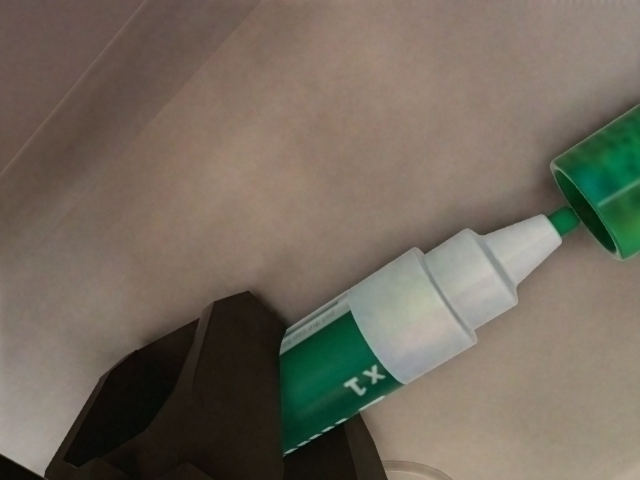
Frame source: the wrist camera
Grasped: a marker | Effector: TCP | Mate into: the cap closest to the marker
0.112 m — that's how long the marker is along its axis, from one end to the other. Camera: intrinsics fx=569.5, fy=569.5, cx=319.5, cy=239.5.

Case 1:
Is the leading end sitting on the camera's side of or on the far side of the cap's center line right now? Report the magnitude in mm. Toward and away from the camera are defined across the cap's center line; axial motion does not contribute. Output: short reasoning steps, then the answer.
Leading end at (574, 214), cap at (584, 211)
Gap along the axis ≈ 1.0 mm
Pushed straight in, it lands at (580, 210)
Its miss has a component of 2.3 px away from the camera
Scale that way ≈ 1.06 px/mm
Offset = 2.3 / 1.06 = 2.2 mm
So: Far side, 2.2 mm
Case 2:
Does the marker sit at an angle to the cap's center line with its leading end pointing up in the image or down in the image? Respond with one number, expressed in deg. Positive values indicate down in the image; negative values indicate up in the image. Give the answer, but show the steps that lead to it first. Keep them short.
Leading end at (574, 214)
50 mm back along its center line: (302, 382)
If it were straight, that would be at (301, 379)
The difference has a component of 2.7 px down in the image
At about 6.11 px/mm, that's 2.7 / 6.11 = 0.4 mm
Its rear end leans asin(0.4 / 50) = 0° that way
So: 0
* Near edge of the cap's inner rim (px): (591, 207)
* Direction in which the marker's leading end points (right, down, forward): [0.80, -0.55, -0.23]
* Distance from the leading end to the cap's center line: 2.2 mm
